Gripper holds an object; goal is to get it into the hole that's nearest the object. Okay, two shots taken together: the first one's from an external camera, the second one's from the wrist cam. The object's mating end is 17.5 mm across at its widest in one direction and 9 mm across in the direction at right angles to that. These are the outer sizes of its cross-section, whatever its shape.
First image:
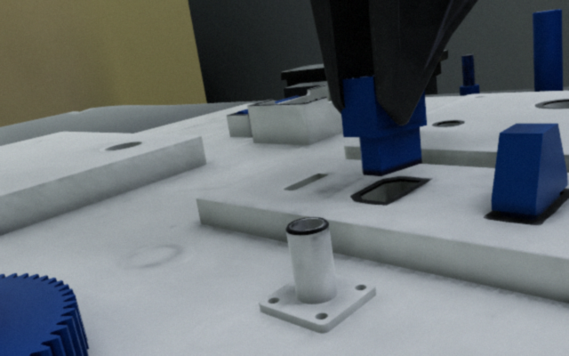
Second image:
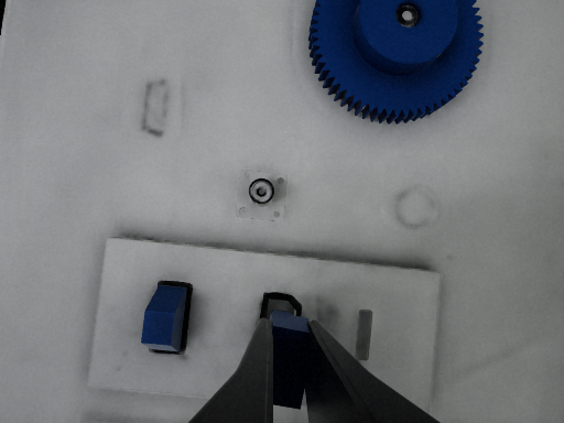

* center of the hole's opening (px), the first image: [387, 189]
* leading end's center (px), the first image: [388, 168]
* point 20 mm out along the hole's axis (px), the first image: [380, 115]
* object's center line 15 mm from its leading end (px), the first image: [384, 112]
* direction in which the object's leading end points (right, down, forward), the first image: [0.12, 0.98, 0.19]
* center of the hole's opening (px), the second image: [280, 327]
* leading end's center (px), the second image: [281, 337]
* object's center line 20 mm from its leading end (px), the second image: [285, 360]
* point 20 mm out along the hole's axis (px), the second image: [283, 343]
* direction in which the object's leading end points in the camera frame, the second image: [-0.07, -0.02, 1.00]
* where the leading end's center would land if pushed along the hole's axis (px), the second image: [280, 333]
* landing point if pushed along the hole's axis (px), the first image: [390, 187]
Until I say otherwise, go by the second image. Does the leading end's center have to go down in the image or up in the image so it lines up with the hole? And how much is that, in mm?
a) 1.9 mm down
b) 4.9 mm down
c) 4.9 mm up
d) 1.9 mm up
d
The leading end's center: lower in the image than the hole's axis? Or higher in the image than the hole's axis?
lower
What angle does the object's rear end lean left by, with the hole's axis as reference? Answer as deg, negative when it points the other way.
-1
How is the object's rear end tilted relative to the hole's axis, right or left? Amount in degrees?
right, 1 degree
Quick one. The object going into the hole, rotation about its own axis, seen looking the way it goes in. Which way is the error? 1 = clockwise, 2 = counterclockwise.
1
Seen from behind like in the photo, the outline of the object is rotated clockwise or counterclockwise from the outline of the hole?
clockwise
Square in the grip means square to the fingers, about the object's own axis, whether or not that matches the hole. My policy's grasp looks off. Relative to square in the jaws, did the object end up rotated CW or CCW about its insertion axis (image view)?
CW
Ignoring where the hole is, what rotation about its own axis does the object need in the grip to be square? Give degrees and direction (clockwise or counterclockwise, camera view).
8° counterclockwise
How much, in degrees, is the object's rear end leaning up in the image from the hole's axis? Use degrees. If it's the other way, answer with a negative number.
-4
